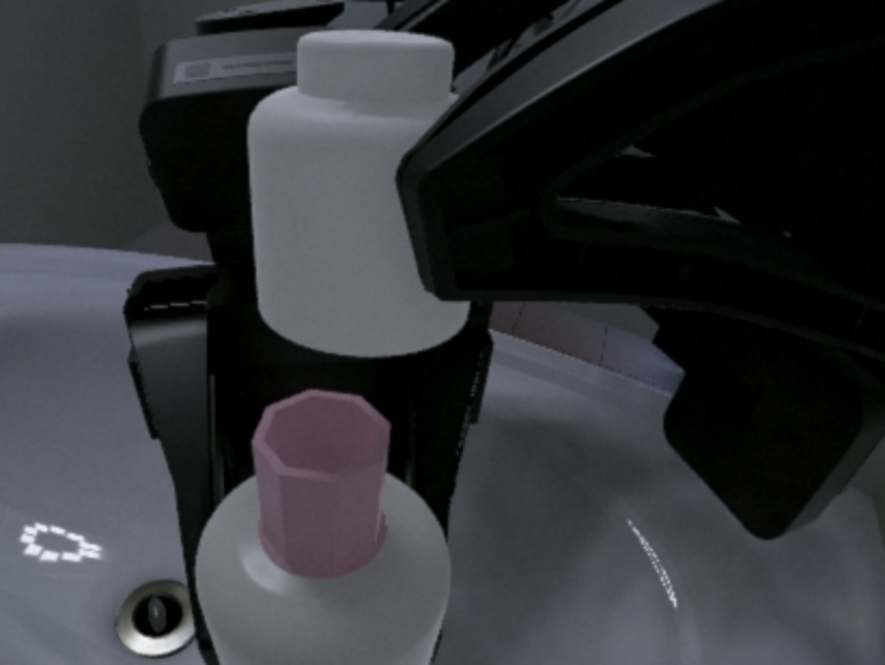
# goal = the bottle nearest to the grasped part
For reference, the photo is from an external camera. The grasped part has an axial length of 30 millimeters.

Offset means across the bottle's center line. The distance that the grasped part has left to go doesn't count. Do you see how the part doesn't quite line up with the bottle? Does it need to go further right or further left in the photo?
It needs to go further left.

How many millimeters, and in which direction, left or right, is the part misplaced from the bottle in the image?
4.4 mm, right

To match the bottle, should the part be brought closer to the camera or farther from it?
Closer

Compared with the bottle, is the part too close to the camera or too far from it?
Too far
